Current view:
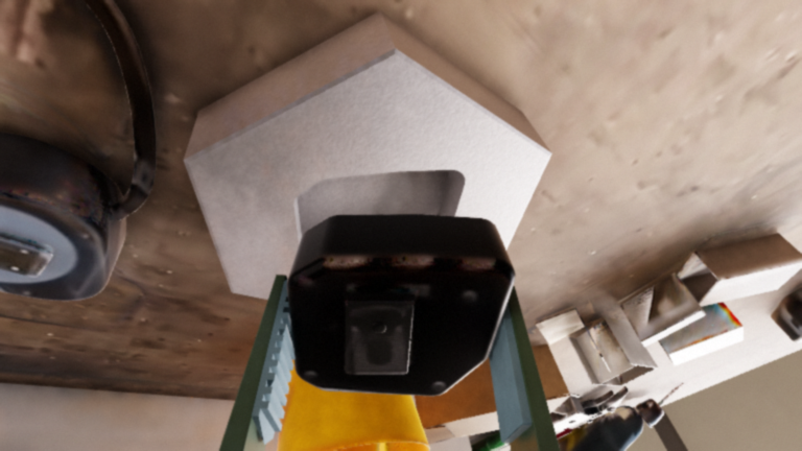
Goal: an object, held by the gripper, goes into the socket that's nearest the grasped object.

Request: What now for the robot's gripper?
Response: Tilt the object's tail end 8° right and 15° farther from the camera, pivoting on its leading end. Shift the object 2.6 mm left and 5.4 mm farther from the camera. Then slide it straight in.
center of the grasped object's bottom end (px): (394, 282)
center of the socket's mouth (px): (378, 229)
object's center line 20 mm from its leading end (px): (393, 319)
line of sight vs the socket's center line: 48°
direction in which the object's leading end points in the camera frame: [-0.01, -0.55, 0.83]
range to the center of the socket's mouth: 18.7 cm
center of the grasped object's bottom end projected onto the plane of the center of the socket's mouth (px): (382, 221)
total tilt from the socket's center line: 16°
